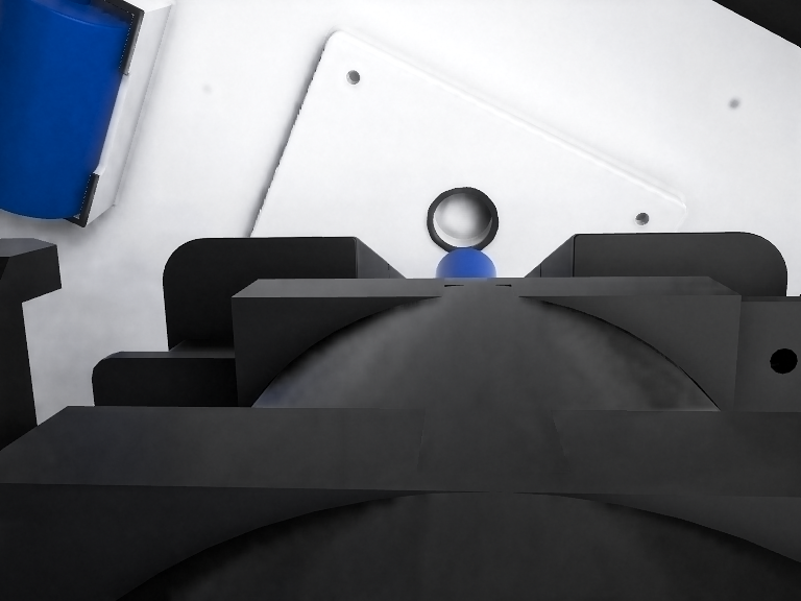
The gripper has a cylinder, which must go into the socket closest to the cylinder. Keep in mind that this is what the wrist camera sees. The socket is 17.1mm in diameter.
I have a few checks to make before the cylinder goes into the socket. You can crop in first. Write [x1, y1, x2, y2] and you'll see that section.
[380, 170, 540, 330]
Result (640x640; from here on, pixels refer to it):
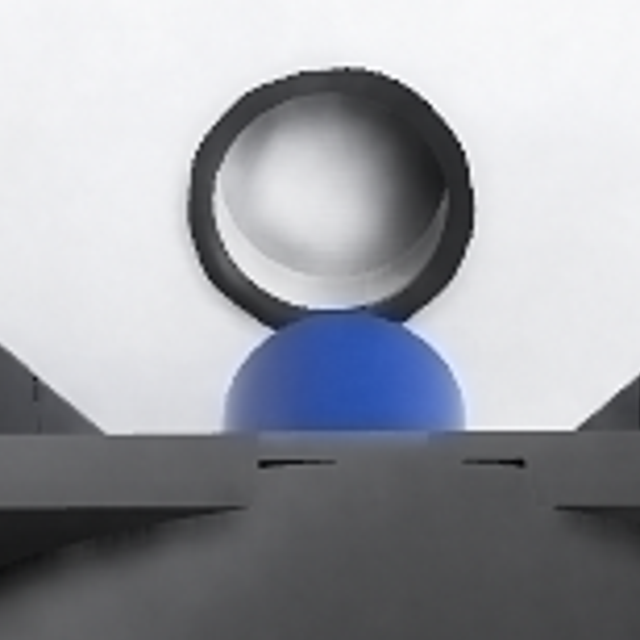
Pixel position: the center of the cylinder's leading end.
[343, 423]
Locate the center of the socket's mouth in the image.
[329, 205]
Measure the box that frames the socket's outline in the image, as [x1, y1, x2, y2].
[213, 93, 447, 314]
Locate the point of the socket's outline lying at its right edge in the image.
[448, 212]
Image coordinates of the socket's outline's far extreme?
[323, 314]
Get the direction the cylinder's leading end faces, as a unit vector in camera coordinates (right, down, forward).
[0.08, -0.45, 0.89]
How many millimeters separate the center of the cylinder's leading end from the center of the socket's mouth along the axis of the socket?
25.9 mm
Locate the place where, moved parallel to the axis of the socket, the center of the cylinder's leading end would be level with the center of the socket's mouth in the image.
[351, 274]
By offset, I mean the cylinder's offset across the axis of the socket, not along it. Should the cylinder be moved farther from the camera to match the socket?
No
